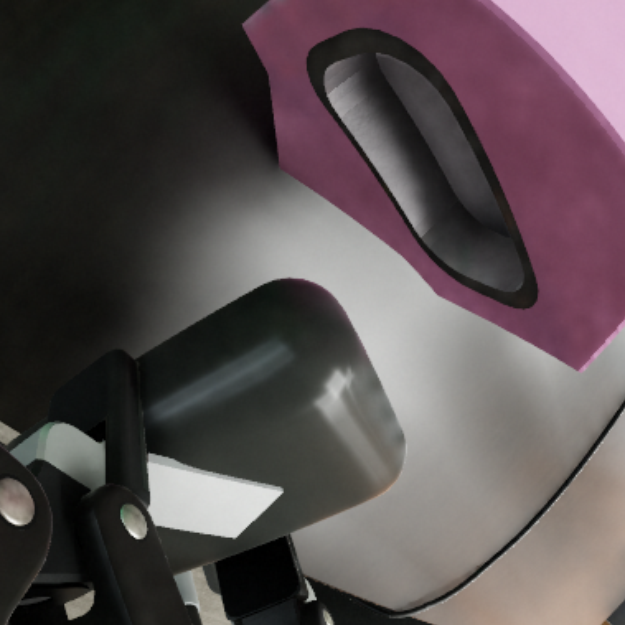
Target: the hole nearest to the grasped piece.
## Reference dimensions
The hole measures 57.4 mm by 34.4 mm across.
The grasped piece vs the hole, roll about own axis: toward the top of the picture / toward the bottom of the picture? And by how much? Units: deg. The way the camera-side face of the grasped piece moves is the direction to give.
Down, 6°

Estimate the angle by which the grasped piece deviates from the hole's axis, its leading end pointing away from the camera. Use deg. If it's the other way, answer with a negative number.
-7

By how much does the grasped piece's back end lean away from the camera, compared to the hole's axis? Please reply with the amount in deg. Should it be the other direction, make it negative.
7

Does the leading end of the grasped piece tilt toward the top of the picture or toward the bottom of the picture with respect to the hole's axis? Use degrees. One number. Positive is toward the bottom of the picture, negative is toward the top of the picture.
17

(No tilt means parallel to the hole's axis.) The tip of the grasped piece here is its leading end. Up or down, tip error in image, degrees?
Down 17°

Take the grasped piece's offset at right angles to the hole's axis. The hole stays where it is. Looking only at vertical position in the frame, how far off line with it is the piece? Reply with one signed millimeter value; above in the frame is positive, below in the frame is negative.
-20 mm

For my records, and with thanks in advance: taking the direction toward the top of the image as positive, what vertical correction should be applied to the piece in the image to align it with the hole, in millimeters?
+20 mm

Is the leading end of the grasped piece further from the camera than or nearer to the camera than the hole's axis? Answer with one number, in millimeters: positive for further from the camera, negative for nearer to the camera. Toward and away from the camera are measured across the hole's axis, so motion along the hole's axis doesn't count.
14

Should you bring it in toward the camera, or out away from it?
In toward the camera

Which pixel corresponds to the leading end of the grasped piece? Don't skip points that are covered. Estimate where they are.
(376, 374)

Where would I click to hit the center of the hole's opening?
(428, 181)

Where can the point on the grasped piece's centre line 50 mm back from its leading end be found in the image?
(183, 468)

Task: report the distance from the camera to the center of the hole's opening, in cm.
9.3 cm

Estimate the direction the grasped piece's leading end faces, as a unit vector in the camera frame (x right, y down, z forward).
[0.86, -0.44, -0.26]

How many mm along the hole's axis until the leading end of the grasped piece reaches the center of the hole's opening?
34 mm

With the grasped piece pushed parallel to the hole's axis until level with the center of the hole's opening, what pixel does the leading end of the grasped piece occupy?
(477, 271)

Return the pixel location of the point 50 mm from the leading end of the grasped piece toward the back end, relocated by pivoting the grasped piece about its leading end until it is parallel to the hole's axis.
(213, 527)
